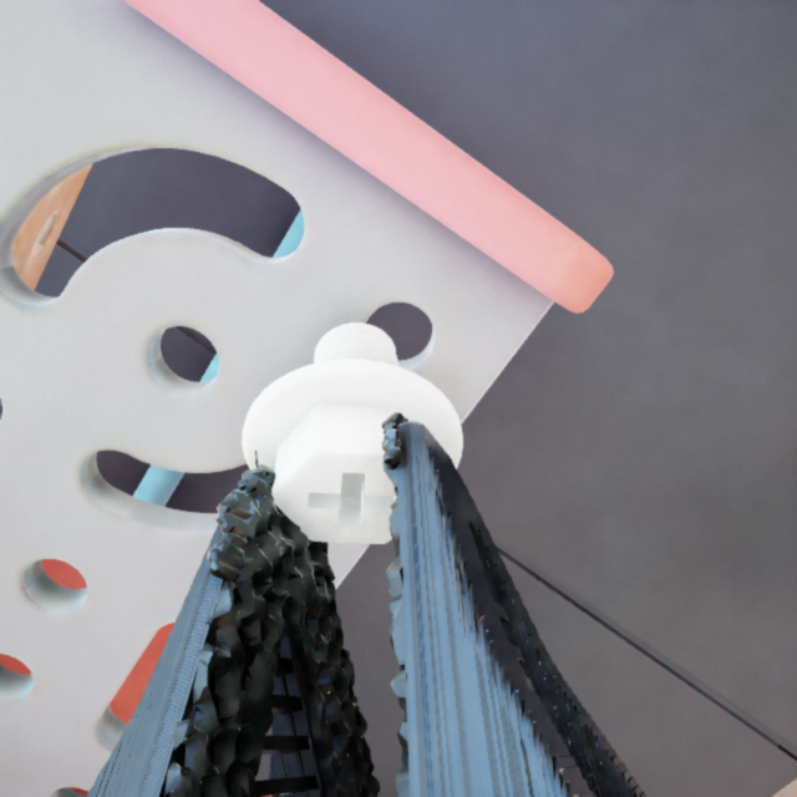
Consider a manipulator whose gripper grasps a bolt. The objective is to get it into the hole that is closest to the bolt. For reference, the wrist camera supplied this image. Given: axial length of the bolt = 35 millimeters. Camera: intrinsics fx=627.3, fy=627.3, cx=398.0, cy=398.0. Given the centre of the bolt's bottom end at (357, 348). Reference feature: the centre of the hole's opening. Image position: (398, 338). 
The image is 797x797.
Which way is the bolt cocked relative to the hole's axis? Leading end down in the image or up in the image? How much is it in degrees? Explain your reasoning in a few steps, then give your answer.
Leading end at (357, 348)
30 mm back along its center line: (354, 472)
If it were straight, that would be at (343, 407)
The difference has a component of 71.8 px down in the image
At about 6.33 px/mm, that's 71.8 / 6.33 = 11.3 mm
Its tail end leans asin(11.3 / 30) = 22° that way, so its leading end points up in the image
So: up, 22°
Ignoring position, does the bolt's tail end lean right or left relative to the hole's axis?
right
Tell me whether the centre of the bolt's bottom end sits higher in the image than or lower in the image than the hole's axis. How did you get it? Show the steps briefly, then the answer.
Leading end at (357, 348), hole at (398, 338)
Gap along the axis ≈ 18.1 mm
Pushed straight in, it lands at (363, 325)
Its miss has a component of 13.6 px up in the image
Scale that way ≈ 4.59 px/mm
Offset = 13.6 / 4.59 = 3.0 mm
So: higher
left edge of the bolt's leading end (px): (320, 349)
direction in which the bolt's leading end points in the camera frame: [-0.03, -0.68, 0.74]
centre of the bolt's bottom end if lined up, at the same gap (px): (398, 363)
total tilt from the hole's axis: 22°
